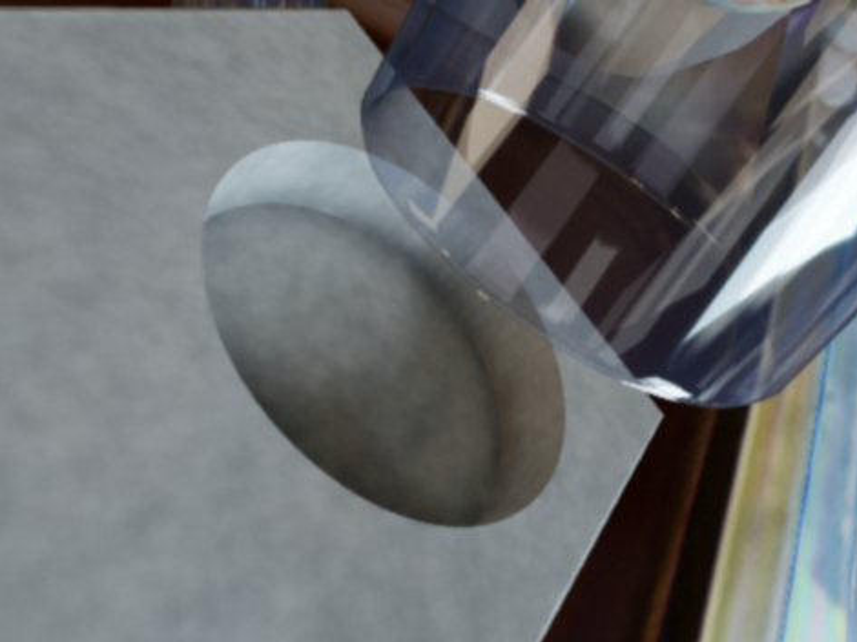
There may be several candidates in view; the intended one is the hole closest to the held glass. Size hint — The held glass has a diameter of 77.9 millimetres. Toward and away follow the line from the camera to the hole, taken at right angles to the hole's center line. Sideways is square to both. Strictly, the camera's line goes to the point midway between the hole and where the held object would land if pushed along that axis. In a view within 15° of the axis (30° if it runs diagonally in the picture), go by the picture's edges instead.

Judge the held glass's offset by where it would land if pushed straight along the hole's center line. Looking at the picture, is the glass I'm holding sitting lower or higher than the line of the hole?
lower
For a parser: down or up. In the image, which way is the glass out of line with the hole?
down
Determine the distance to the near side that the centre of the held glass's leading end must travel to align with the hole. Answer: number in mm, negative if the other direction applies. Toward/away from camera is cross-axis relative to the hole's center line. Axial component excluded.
2.7
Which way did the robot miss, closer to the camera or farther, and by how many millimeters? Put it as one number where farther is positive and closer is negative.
+2.7 mm
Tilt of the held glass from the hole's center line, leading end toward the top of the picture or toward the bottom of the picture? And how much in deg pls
14° down
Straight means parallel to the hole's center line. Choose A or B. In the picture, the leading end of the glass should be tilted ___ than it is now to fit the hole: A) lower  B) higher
B
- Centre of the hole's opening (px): (411, 314)
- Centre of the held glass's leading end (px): (578, 225)
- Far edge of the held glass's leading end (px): (630, 179)
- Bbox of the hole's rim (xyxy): [200, 140, 565, 525]
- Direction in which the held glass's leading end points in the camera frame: [-0.46, 0.68, 0.57]
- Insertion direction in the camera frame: [-0.62, 0.49, 0.62]
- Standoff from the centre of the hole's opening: 35.7 mm
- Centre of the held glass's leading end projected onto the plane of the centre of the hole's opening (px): (440, 336)
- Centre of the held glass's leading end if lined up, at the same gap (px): (546, 197)
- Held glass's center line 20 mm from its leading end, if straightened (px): (682, 142)
